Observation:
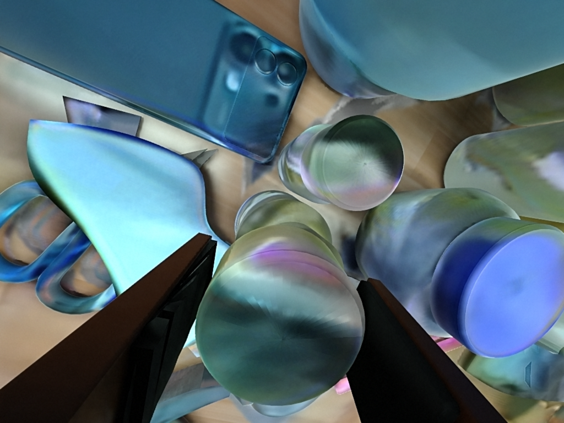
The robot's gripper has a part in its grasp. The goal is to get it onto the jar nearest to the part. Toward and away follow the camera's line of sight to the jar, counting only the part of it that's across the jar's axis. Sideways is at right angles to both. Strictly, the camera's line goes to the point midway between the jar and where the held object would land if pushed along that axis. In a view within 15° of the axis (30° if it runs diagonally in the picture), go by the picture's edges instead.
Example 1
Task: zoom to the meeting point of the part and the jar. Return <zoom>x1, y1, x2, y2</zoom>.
<zoom>140, 170, 380, 410</zoom>
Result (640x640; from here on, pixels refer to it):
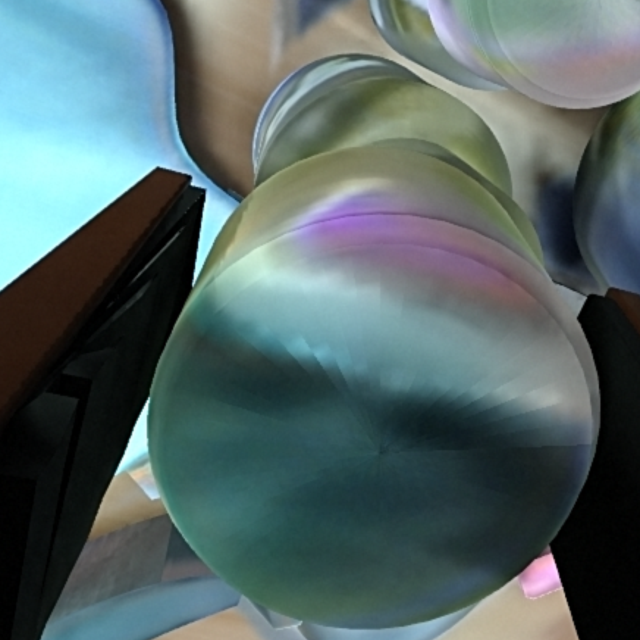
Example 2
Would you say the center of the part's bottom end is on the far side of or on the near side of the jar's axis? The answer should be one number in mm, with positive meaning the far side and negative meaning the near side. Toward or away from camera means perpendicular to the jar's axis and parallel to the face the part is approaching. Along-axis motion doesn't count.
-5.2
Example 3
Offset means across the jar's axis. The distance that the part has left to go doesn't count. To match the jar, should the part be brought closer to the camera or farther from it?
Farther
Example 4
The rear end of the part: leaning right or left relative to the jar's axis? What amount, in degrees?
Left, 8°
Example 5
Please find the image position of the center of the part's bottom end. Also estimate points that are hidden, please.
[369, 316]
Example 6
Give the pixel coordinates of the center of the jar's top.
[432, 288]
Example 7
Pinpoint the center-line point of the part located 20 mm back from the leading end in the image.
[375, 430]
